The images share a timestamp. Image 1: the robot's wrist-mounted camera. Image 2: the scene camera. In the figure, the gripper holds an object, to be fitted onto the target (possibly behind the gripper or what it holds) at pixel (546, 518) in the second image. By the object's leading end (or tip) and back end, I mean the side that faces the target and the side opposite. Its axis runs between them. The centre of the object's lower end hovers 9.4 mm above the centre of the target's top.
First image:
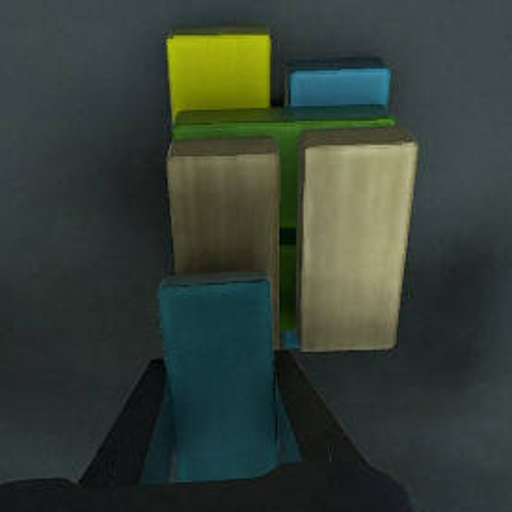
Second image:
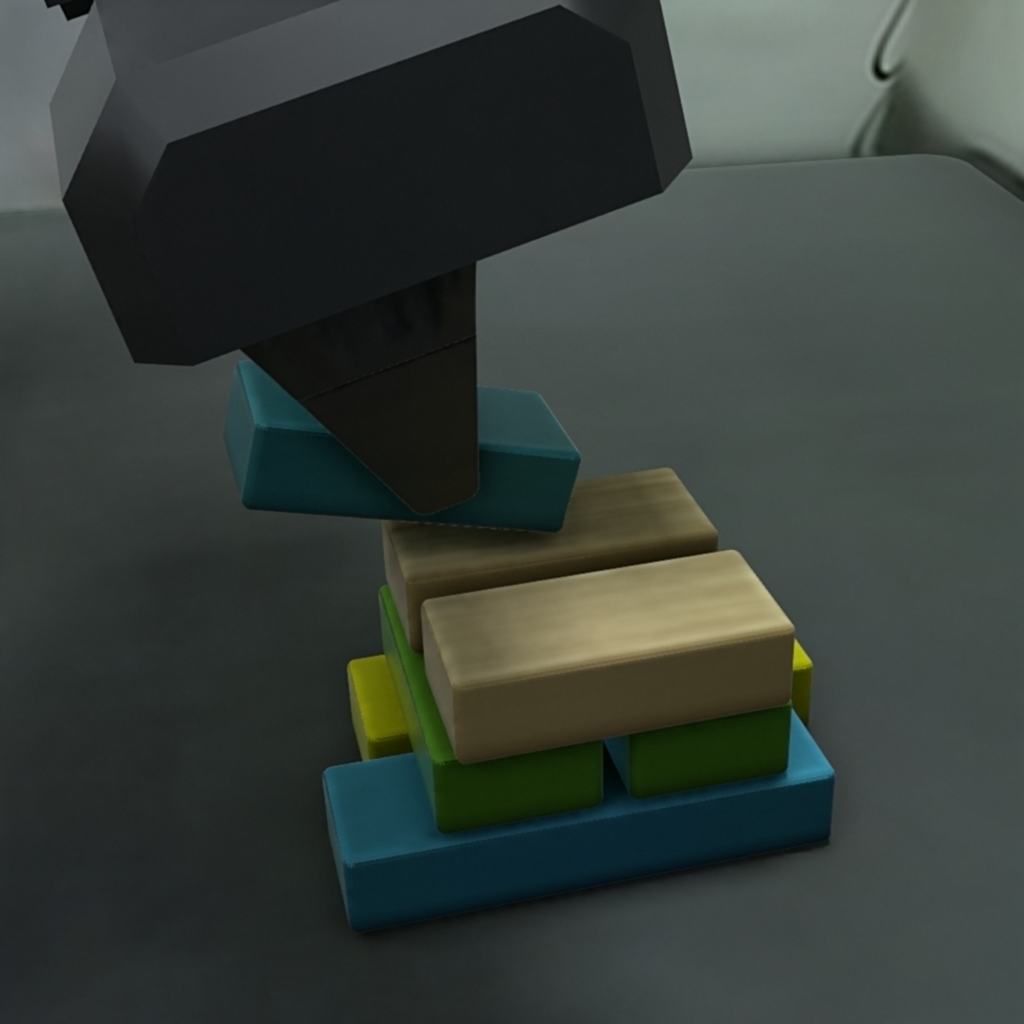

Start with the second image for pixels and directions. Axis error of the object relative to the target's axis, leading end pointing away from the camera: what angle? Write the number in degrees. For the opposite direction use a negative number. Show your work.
Leading end at [391, 488]
10 mm back along its center line: [402, 436]
If it were straight, that would be at [387, 436]
The difference has a component of 1.1 px further from the camera
At about 2.64 px/mm, that's 1.1 / 2.64 = 0.4 mm
Its back end leans asin(0.4 / 10) = 2° that way, so its leading end points nearer to the camera
So: -2

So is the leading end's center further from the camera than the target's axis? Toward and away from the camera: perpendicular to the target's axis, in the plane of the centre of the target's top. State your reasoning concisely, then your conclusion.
The second image: leading end at [391, 488], target at [546, 518]
The first image: leading end at [222, 376], target at [227, 267]
Let g be the gap along the axis, d the offset away from the second image's camera, and s the offset to the right in the second image
s ≈ -26.9 mm
In the second image it looks 5.9 mm out along the axis: 0.87 g + 0.49 d + 0.03 s = 5.9
In the first image it looks -0.9 mm across the axis (right is positive): -0.99 d + 0.15 s = -0.9
Solving: g = 9.5 mm, d = -3.2 mm
So: no

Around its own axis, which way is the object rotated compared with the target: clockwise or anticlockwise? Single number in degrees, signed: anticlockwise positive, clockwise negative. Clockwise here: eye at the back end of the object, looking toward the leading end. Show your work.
Across its leading end, its midline runs from [230, 474] to [541, 500]
Matched to the target, that would run from [229, 472] to [542, 503]
So it's rolled about 2° anticlockwise
So: 2

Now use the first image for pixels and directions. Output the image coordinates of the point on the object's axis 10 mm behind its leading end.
[222, 388]

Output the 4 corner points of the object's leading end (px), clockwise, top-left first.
[162, 275], [266, 267], [277, 466], [183, 472]

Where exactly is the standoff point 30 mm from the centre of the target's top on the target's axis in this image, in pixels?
[226, 327]

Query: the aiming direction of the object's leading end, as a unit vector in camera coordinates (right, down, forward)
[0.01, -0.36, 0.93]

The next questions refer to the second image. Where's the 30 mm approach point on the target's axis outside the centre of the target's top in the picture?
[542, 363]

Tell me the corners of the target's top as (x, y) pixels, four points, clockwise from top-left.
[378, 506], [672, 462], [722, 530], [405, 581]

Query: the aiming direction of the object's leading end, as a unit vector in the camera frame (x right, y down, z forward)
[-0.23, 0.87, 0.43]

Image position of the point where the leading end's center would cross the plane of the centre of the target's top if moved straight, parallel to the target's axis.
[394, 535]

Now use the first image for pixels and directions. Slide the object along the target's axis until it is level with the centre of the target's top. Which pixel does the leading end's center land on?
[223, 356]

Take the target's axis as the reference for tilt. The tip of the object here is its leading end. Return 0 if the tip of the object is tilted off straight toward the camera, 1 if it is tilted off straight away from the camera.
1

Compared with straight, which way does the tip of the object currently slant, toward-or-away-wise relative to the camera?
Away from the camera
